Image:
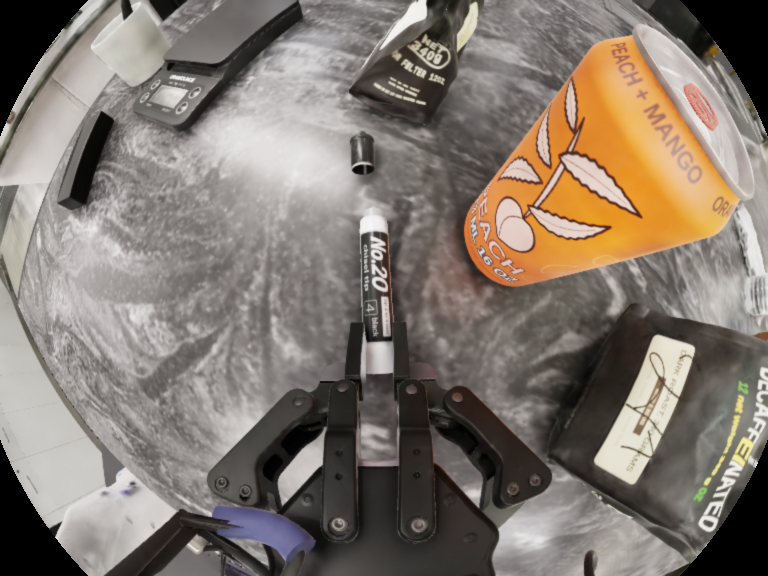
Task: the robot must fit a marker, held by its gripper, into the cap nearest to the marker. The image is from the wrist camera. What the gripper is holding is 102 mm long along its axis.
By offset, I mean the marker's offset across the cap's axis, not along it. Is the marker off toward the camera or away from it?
away
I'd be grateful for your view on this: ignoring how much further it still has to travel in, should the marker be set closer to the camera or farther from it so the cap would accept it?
closer
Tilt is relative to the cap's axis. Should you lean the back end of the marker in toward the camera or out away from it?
away
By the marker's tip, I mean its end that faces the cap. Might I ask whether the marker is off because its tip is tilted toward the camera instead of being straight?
No
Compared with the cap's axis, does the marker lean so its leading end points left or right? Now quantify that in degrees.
Right, 1°
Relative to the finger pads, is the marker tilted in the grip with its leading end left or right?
Left
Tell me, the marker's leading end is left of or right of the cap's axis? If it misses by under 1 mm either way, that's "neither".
Right
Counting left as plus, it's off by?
-5 mm
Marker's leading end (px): x=373, y=206
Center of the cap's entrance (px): x=363, y=169
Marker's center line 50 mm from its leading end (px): x=376, y=282
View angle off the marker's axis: 61°
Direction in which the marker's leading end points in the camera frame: [-0.05, -0.98, 0.21]
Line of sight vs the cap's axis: 60°
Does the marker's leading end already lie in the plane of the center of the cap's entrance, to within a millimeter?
No
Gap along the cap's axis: 27 mm
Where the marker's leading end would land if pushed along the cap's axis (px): x=371, y=171
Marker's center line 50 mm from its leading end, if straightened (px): x=377, y=283
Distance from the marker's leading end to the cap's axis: 6 mm
